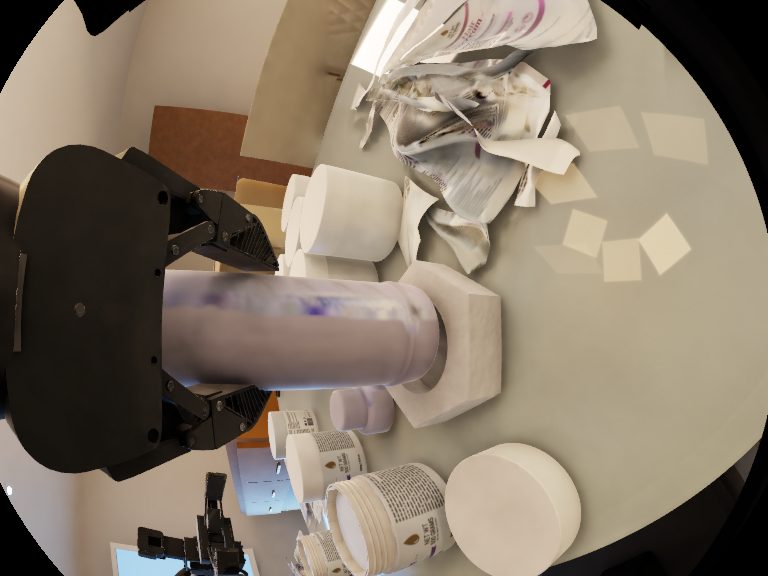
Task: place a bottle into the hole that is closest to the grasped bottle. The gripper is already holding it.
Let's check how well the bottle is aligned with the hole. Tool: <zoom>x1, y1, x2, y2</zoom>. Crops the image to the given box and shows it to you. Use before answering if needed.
<zoom>60, 120, 460, 520</zoom>
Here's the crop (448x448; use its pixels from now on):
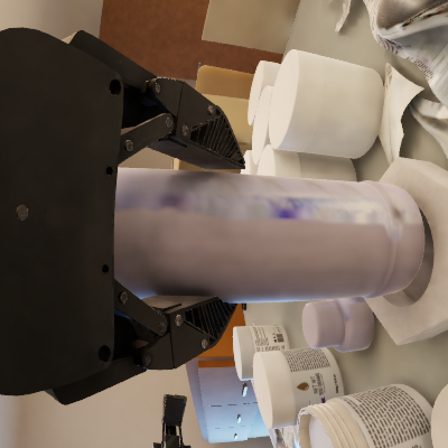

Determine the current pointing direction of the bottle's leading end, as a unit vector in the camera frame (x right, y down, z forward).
[0.87, 0.07, 0.49]

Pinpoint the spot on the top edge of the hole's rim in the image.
[395, 197]

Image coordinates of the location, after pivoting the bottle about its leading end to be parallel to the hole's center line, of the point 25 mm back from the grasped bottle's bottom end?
[362, 239]

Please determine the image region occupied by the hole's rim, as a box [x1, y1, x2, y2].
[369, 197, 433, 306]

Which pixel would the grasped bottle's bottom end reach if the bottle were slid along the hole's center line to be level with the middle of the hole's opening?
[398, 238]

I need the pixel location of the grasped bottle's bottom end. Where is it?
[394, 238]

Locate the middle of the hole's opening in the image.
[397, 252]

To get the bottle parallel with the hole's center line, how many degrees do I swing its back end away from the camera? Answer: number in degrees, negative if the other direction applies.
0
